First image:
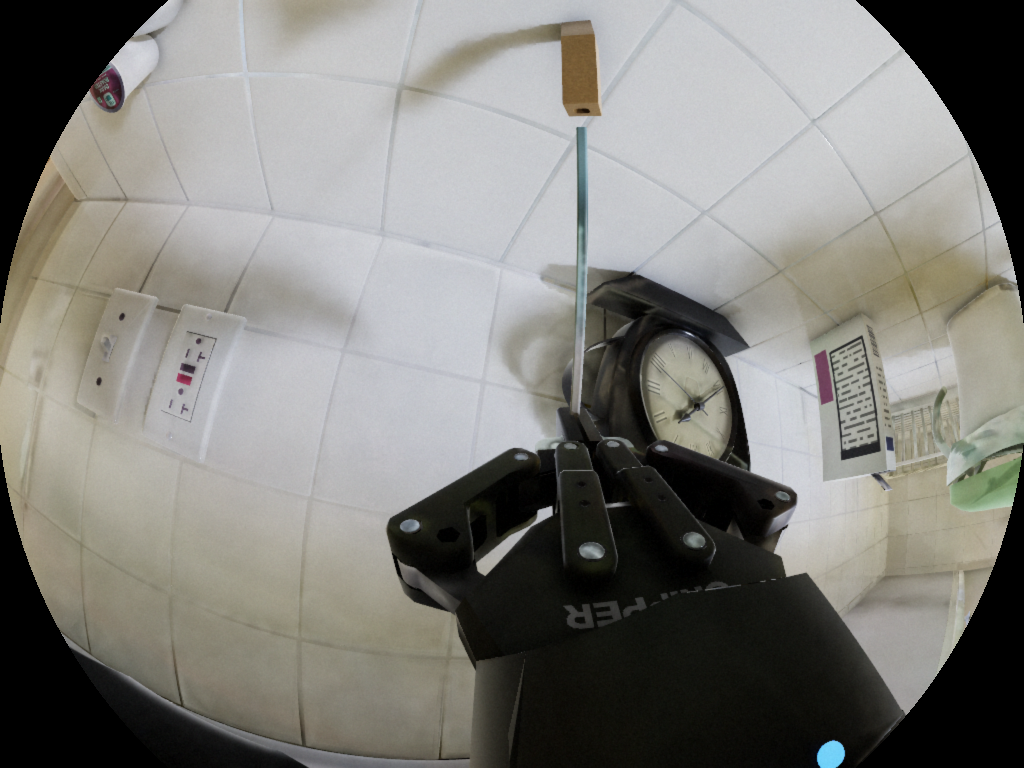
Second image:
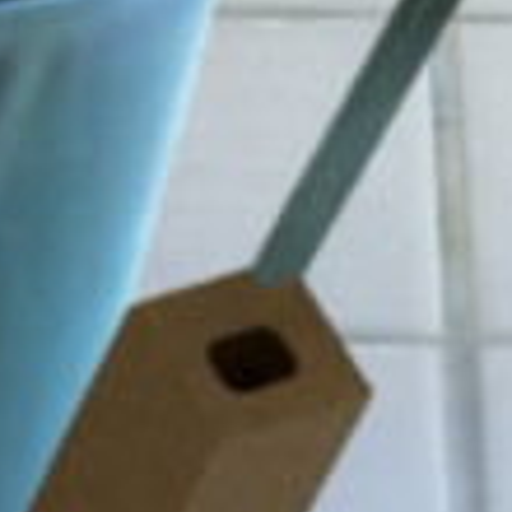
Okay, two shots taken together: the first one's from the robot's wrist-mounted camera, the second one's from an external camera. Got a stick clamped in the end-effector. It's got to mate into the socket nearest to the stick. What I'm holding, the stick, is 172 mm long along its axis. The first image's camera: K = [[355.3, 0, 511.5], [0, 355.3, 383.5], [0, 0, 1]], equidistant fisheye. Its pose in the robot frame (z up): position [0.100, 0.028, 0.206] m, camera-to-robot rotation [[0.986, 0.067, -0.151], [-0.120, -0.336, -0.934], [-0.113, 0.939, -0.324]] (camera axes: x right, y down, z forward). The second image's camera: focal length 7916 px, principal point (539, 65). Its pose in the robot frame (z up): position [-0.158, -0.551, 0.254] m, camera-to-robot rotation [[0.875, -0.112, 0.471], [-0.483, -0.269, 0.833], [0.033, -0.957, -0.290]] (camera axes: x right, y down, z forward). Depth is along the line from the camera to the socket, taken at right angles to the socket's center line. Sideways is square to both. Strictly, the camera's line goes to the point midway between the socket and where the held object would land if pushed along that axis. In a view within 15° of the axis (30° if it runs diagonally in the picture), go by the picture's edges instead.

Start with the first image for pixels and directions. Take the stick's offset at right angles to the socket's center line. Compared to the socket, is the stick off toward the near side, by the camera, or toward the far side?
Toward the near side, 1.9 mm.
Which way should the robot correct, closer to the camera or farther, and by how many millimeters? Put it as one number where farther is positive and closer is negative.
+1.9 mm
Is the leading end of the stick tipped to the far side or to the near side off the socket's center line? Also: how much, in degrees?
near side, 1°
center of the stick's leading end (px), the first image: (581, 128)
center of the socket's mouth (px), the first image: (581, 110)
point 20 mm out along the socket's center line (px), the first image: (582, 152)
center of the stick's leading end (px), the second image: (278, 269)
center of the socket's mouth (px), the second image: (252, 359)
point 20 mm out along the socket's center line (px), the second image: (332, 207)
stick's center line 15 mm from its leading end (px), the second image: (342, 155)
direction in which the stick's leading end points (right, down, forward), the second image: [-0.34, 0.58, 0.74]
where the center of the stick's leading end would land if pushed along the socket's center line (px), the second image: (241, 339)
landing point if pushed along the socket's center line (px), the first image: (581, 109)
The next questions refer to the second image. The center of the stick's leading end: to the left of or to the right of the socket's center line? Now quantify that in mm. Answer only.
left, 1.5 mm
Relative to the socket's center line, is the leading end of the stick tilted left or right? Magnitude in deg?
left, 1°
